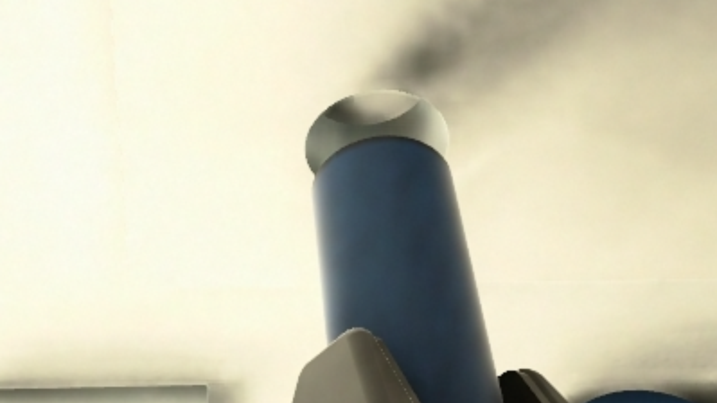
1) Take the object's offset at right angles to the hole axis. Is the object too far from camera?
No

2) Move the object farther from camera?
Yes
